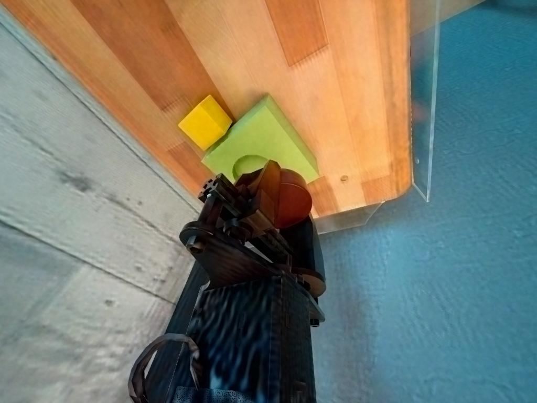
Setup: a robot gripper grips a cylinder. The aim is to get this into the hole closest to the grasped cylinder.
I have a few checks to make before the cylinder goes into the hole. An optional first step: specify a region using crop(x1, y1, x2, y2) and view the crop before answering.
crop(220, 60, 430, 270)
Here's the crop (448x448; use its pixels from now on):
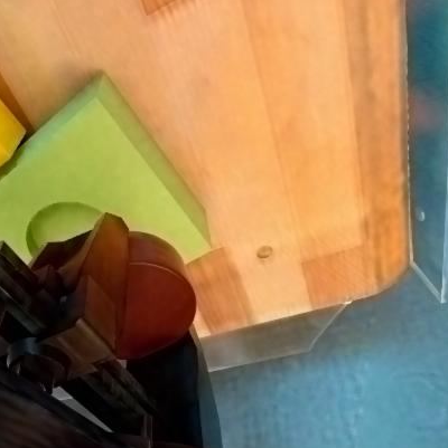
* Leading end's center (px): [124, 282]
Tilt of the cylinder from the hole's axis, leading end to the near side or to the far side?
Far side
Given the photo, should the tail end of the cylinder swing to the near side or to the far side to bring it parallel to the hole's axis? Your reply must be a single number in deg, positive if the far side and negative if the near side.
+4
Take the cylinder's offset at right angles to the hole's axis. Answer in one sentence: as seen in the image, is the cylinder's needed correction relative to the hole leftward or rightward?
Its needed correction is leftward.
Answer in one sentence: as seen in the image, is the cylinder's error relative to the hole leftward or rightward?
Its error is rightward.
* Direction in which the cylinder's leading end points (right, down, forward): [-0.05, -0.65, 0.76]
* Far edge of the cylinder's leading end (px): [114, 326]
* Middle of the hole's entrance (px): [73, 244]
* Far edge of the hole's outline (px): [69, 280]
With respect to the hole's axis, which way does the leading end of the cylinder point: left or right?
Left
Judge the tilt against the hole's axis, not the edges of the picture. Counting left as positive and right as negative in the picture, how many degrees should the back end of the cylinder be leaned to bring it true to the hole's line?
7°
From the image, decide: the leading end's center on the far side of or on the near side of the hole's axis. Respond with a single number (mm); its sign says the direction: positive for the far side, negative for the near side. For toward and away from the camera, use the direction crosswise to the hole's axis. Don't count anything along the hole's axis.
-19
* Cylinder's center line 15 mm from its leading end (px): [129, 313]
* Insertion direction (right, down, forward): [0.09, -0.68, 0.72]
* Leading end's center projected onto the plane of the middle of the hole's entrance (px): [130, 216]
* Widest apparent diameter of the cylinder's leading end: 123 px
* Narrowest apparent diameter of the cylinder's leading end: 97 px
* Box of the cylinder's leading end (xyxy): [63, 229, 186, 326]
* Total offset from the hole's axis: 28 mm
